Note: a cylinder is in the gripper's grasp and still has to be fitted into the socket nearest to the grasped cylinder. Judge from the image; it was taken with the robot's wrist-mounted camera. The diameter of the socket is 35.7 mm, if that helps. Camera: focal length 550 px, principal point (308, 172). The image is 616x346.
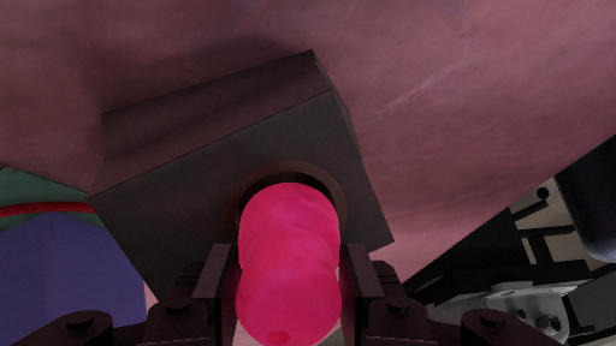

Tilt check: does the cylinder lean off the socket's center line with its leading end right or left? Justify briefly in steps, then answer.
Leading end at (289, 224)
30 mm back along its center line: (288, 275)
If it were straight, that would be at (300, 275)
The difference has a component of 11.7 px left
At about 3.46 px/mm, that's 11.7 / 3.46 = 3.4 mm
Its back end leans asin(3.4 / 30) = 7° that way, so its leading end points right
Answer: Right
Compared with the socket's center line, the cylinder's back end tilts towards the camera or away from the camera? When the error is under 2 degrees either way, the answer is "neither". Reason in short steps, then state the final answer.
If it were straight, the cylinder would be seen about 31° from end-on
It's seen about 30° from end-on
Its back end leans 31 - 30 = 1° towards the camera, so its leading end points away from the camera
Answer: neither
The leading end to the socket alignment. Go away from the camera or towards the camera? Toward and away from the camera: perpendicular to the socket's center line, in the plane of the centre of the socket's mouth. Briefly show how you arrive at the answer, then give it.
Leading end at (289, 224), socket at (286, 217)
Gap along the axis ≈ 7.8 mm
Pushed straight in, it lands at (287, 212)
Its miss has a component of 4.3 px towards the camera
Scale that way ≈ 2.47 px/mm
Offset = 4.3 / 2.47 = 1.7 mm
Answer: Away
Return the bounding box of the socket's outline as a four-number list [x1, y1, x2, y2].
[235, 171, 336, 260]
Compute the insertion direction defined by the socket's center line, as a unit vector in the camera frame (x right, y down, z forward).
[-0.14, -0.42, 0.90]
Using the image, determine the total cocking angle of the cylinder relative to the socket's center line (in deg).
7
